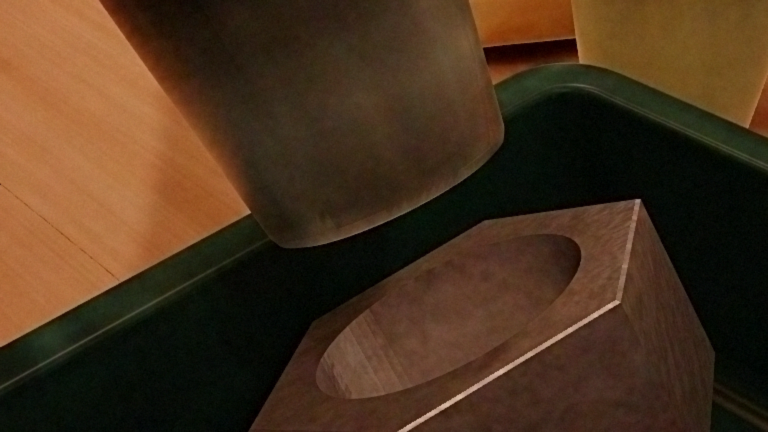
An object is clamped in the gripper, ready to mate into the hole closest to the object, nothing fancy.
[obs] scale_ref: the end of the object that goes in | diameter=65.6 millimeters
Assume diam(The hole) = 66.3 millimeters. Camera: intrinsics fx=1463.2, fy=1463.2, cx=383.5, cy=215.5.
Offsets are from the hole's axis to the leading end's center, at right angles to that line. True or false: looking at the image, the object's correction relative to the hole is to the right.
False

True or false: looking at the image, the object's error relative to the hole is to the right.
True

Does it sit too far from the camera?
No.

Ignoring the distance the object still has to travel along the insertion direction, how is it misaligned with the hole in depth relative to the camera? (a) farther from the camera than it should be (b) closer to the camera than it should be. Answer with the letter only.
b

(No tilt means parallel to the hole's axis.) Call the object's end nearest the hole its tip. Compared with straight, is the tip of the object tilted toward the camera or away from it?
The tip is tilted 3° toward the camera.

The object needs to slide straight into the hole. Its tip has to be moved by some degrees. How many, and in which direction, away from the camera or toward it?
3 degrees, away from the camera.

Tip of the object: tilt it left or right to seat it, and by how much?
Right by 2°
